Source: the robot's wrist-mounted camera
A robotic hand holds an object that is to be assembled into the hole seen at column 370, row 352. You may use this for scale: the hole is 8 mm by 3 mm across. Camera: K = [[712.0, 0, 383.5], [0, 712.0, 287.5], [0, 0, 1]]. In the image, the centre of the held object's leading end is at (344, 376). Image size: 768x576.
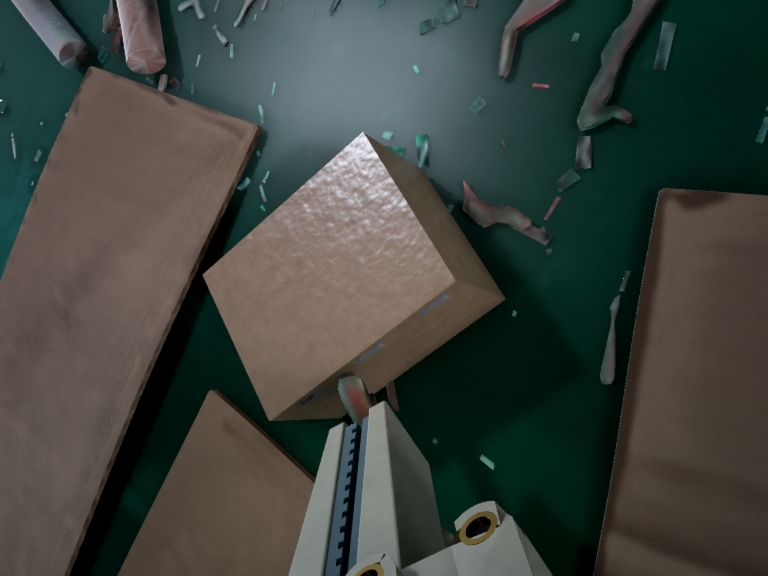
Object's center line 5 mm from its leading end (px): (354, 393)
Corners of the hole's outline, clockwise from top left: (355, 361), (379, 343), (385, 344), (361, 362)
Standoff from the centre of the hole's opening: 1.3 mm
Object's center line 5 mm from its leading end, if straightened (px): (353, 393)
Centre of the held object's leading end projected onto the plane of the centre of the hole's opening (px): (342, 372)
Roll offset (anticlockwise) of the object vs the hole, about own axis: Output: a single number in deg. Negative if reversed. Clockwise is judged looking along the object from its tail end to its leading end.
-10
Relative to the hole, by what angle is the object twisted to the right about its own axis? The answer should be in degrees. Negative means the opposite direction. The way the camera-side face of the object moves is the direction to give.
10
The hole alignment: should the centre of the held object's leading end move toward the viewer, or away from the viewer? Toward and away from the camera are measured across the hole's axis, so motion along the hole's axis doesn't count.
Toward
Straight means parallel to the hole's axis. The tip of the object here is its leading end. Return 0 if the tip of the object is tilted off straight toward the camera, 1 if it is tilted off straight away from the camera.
0
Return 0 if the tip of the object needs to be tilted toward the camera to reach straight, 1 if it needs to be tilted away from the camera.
1
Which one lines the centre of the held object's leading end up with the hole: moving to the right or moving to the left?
Right
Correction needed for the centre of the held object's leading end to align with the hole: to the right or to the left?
Right
